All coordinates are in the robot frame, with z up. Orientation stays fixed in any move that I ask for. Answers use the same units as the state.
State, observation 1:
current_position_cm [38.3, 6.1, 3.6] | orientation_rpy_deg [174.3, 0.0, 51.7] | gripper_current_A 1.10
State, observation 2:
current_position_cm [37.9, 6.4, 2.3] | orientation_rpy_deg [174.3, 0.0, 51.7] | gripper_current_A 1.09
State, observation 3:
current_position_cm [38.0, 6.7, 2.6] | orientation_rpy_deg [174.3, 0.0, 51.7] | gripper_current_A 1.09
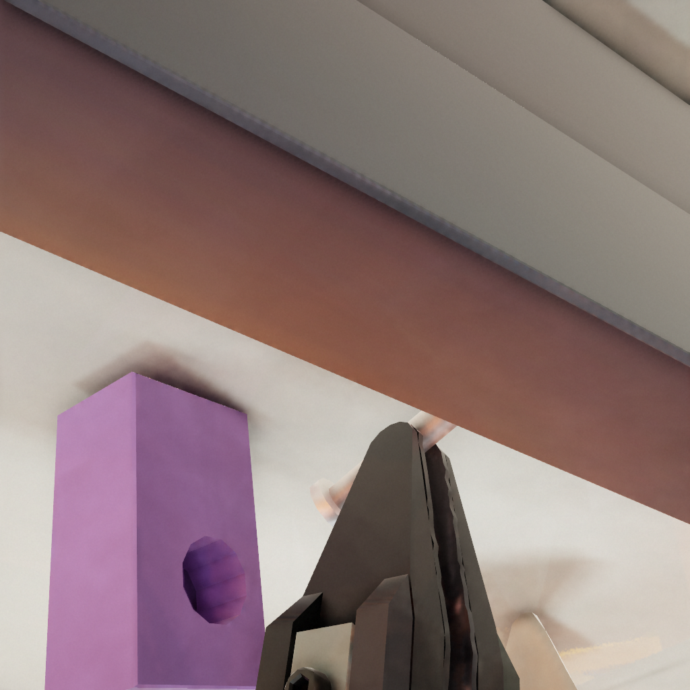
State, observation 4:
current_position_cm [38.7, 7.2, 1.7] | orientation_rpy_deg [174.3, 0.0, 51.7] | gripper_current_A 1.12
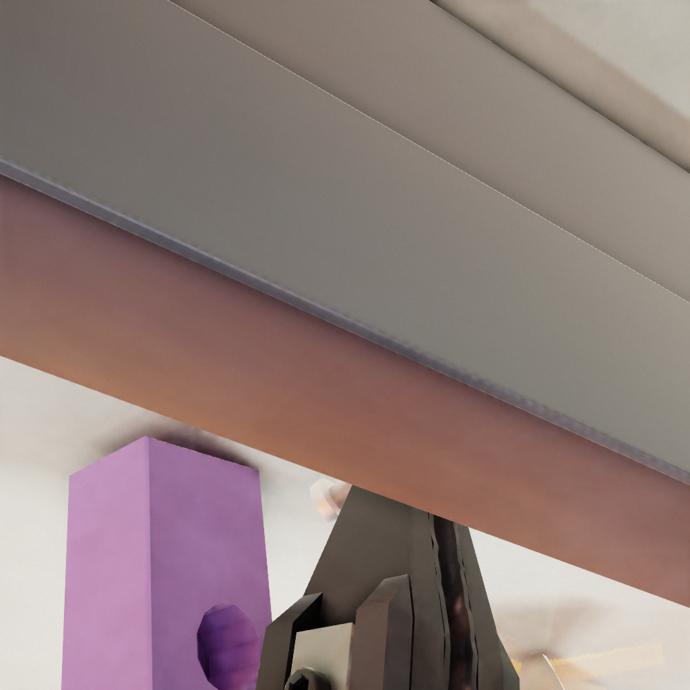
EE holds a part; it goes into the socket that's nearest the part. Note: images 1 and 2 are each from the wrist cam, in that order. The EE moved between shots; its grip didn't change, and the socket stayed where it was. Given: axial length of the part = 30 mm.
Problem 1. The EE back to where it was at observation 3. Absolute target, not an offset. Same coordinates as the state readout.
[38.0, 6.7, 2.6]
